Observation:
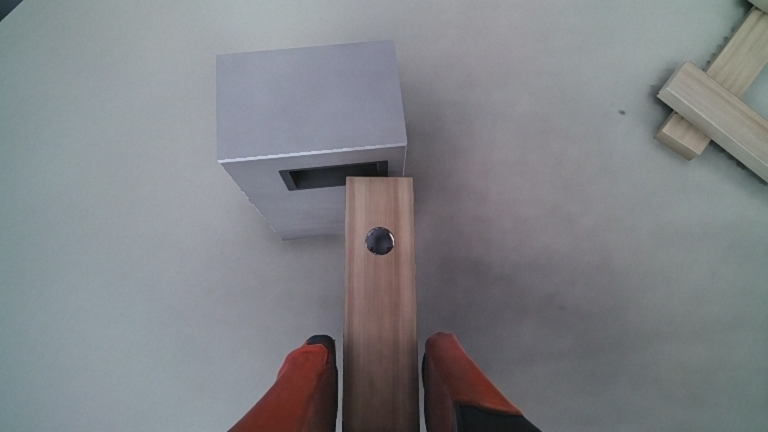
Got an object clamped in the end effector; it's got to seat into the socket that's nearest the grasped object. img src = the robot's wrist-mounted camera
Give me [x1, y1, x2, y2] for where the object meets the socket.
[200, 72, 560, 432]
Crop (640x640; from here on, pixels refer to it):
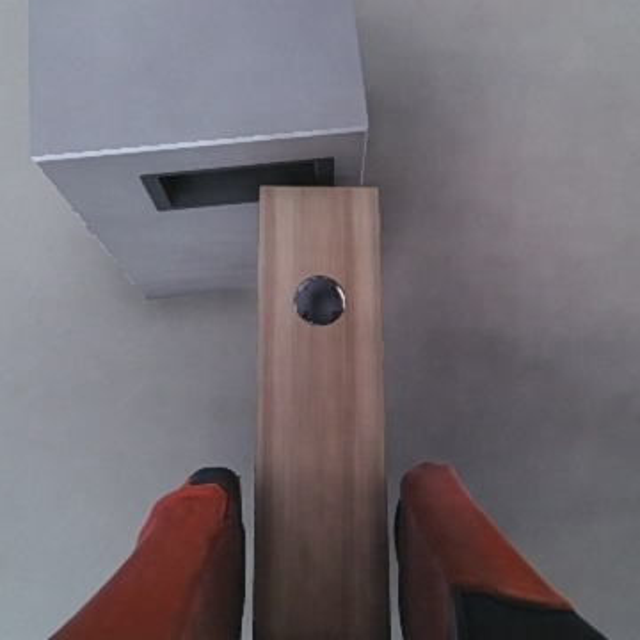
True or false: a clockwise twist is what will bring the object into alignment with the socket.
False
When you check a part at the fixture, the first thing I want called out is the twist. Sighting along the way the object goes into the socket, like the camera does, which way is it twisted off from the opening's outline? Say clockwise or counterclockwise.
clockwise
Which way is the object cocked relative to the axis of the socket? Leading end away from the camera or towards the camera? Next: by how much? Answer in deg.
Away, 1°
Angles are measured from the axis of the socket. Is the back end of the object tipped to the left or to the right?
left
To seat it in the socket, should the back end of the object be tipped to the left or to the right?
right
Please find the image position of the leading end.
[318, 194]
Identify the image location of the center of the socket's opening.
[241, 185]
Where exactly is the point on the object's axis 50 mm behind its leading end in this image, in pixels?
[321, 531]
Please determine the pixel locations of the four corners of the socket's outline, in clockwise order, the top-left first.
[157, 177], [317, 162], [318, 193], [171, 207]
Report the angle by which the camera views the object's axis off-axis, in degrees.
69°
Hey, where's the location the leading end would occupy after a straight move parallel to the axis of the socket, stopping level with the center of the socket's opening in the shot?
[316, 177]
